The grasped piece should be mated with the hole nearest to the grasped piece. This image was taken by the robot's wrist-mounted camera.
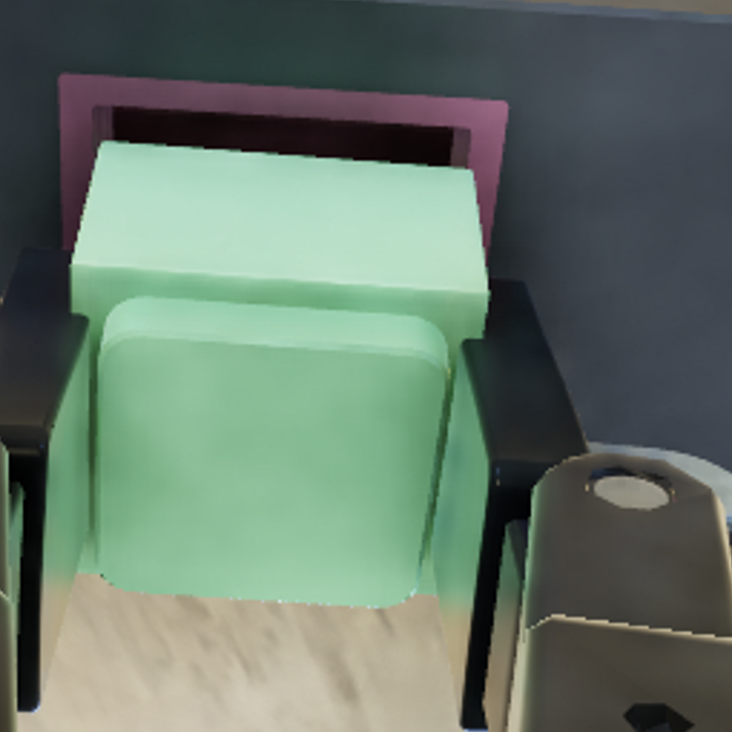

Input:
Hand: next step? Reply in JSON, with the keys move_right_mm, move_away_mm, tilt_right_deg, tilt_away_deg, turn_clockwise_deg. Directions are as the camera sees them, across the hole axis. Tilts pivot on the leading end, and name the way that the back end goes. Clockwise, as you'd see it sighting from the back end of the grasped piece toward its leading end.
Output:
{"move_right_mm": -0.3, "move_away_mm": -1.7, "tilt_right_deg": 0, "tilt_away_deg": 1, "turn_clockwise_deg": -1}
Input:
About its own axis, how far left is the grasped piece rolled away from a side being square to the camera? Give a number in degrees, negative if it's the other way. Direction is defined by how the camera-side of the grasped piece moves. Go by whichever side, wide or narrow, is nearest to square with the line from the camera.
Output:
-1
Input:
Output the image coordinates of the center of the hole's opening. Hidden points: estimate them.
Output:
[274, 272]
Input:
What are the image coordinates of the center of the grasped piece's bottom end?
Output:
[275, 306]
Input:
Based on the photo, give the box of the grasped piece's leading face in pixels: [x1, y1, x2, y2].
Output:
[95, 139, 473, 454]
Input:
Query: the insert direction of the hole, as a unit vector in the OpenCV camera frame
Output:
[0.01, -0.55, 0.84]
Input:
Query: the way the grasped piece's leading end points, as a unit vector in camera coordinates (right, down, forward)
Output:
[0.00, -0.54, 0.84]
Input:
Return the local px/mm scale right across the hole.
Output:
11.1
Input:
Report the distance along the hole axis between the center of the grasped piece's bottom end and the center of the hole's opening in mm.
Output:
3 mm
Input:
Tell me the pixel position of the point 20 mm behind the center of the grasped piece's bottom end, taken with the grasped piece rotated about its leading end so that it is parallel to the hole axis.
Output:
[265, 451]
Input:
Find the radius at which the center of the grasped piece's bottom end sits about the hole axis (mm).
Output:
2 mm
